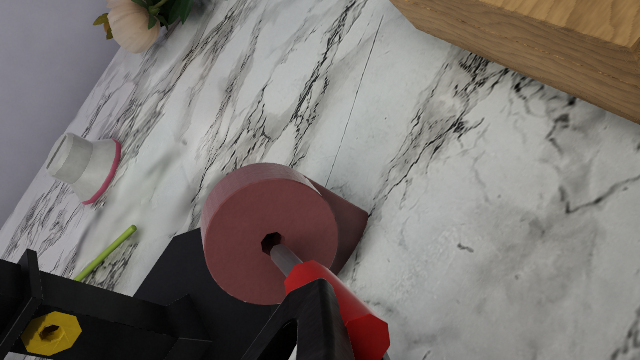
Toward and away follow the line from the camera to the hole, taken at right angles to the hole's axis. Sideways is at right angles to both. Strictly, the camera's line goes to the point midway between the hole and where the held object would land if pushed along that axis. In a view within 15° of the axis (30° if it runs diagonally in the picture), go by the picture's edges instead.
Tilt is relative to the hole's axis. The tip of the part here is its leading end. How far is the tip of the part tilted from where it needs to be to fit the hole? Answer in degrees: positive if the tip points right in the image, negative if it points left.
-7°
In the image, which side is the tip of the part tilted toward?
Left
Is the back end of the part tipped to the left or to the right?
right
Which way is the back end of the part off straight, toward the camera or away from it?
Toward the camera, by 2°.
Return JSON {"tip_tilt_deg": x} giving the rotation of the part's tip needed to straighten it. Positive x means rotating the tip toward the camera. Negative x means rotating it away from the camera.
{"tip_tilt_deg": 2}
